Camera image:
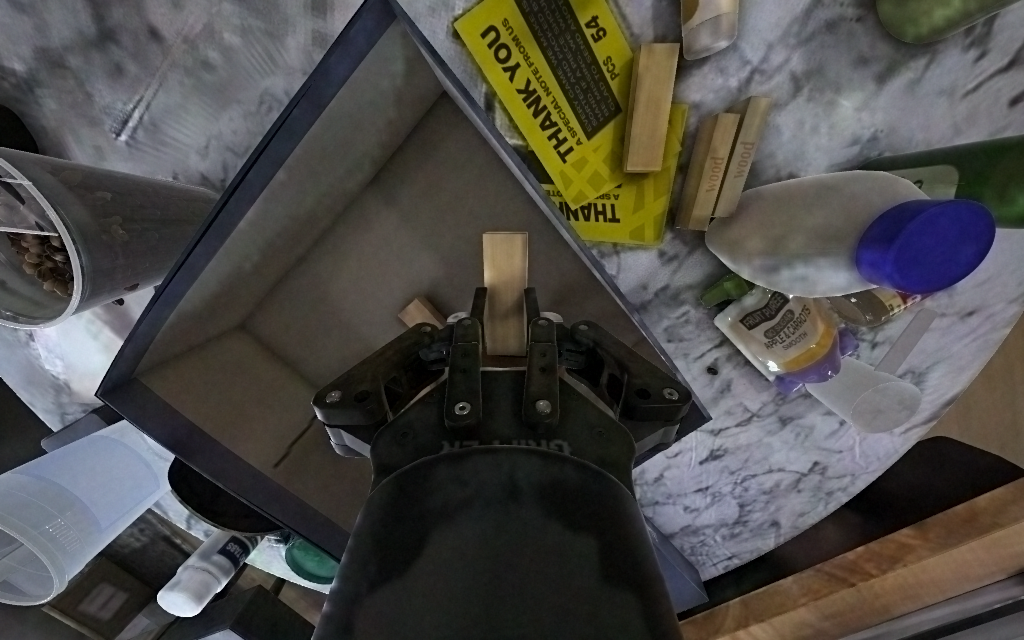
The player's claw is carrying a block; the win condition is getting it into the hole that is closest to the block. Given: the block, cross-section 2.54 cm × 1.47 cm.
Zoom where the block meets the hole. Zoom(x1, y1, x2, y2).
zoom(420, 210, 620, 410)
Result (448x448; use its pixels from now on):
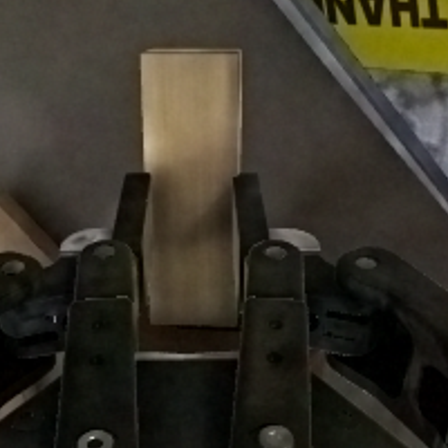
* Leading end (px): (195, 315)
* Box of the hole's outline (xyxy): [167, 304, 260, 333]
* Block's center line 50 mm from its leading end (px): (193, 150)
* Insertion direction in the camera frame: [0.00, 0.94, 0.34]
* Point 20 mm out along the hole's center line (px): (215, 257)
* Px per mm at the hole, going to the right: 3.2
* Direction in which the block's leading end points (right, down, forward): [0.01, 0.94, 0.33]
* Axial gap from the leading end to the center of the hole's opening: 3.4 mm
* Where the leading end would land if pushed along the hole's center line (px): (195, 325)
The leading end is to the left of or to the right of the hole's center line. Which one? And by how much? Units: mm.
Left, 6.0 mm
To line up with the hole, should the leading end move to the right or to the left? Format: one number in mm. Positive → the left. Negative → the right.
-6.0
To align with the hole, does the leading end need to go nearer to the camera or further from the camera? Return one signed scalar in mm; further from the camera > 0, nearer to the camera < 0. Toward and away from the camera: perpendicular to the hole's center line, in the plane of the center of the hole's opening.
5.2
